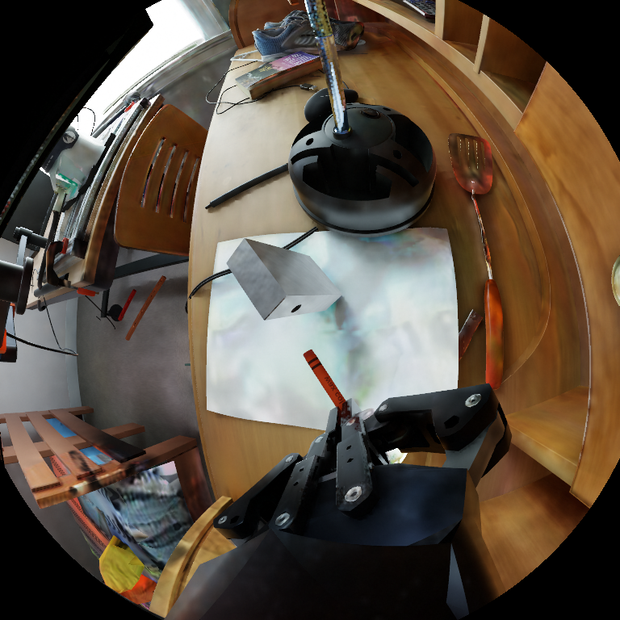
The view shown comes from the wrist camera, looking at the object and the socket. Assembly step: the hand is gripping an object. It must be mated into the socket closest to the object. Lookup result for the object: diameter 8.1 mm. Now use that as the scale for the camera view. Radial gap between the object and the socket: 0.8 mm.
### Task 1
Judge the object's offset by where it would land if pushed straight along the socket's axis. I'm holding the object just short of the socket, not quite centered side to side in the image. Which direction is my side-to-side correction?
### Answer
Rightward.

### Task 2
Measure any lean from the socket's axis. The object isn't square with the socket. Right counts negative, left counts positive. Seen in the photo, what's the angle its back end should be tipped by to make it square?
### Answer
-4°

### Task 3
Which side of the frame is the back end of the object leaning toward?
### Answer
Left

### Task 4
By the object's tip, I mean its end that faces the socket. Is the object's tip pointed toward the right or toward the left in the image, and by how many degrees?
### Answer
Toward the right, 4°
